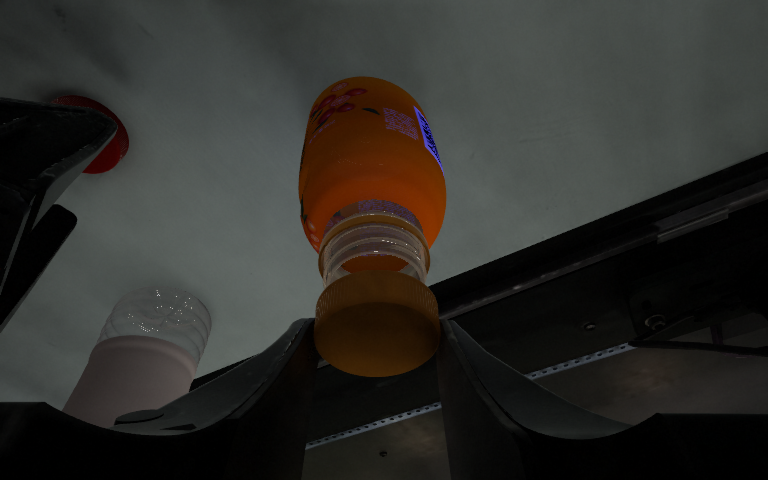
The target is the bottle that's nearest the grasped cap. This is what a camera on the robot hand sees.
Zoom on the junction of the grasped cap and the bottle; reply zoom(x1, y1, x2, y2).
zoom(300, 180, 500, 380)
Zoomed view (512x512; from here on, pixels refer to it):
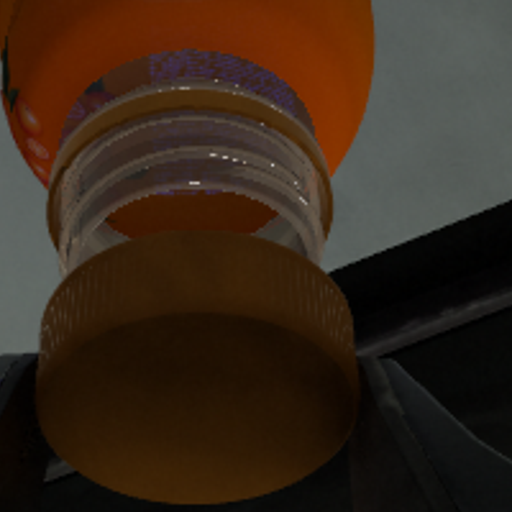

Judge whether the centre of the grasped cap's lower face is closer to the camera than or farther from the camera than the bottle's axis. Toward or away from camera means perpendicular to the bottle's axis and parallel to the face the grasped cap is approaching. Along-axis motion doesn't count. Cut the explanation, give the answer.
farther

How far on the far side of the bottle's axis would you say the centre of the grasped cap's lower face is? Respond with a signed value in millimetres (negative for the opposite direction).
3
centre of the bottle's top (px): (193, 276)
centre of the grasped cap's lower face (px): (197, 340)
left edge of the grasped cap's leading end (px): (41, 344)
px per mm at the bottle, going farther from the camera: 5.2
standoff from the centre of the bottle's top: 8 mm
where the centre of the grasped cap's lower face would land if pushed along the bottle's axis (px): (195, 292)
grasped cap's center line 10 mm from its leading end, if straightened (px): (199, 404)
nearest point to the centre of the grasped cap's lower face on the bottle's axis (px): (194, 324)
